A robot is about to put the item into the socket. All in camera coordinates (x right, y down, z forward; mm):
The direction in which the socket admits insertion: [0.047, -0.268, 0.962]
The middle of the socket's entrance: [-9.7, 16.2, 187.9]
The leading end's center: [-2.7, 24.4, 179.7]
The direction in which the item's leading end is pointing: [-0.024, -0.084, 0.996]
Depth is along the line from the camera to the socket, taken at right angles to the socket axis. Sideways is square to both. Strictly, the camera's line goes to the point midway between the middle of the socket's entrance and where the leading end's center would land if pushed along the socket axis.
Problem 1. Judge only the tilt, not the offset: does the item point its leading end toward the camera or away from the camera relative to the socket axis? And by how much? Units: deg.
away, 11°
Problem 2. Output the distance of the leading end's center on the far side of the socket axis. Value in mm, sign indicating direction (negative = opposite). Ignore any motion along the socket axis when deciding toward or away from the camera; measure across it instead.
4.1
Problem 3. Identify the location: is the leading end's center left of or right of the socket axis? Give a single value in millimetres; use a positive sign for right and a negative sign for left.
8.4
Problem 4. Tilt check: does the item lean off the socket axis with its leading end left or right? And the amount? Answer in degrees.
left, 2°
